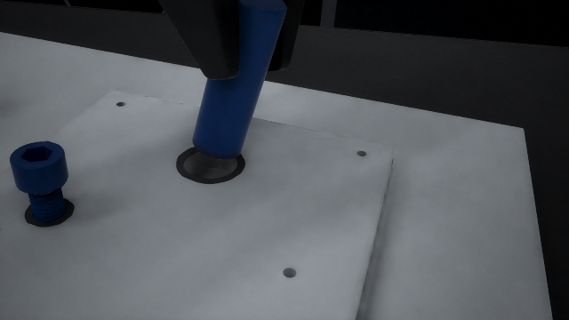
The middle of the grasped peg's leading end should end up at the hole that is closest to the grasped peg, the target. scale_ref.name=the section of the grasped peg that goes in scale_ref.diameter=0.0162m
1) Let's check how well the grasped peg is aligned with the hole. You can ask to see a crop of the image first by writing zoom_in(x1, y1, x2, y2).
zoom_in(20, 0, 340, 320)
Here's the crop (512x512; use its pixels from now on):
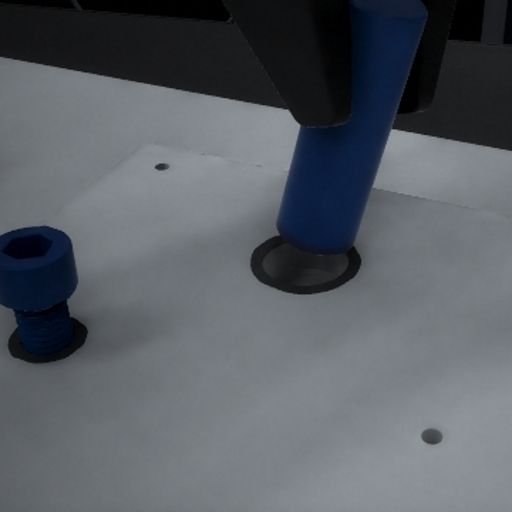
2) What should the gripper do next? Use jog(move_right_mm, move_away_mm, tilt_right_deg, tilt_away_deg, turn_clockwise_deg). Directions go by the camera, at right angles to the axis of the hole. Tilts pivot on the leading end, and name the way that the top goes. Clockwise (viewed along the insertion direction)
jog(-2.0, -3.7, -14, 3, 0)
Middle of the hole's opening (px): [305, 260]
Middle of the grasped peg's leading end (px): [315, 232]
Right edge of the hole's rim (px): [349, 259]
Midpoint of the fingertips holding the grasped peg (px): [368, 118]
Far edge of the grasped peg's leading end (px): [315, 209]
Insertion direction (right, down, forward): [-0.06, 0.83, 0.56]
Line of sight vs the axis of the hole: 56°
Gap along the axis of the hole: 4 mm
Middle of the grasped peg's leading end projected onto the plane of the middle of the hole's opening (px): [315, 249]
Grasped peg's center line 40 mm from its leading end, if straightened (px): [313, 39]
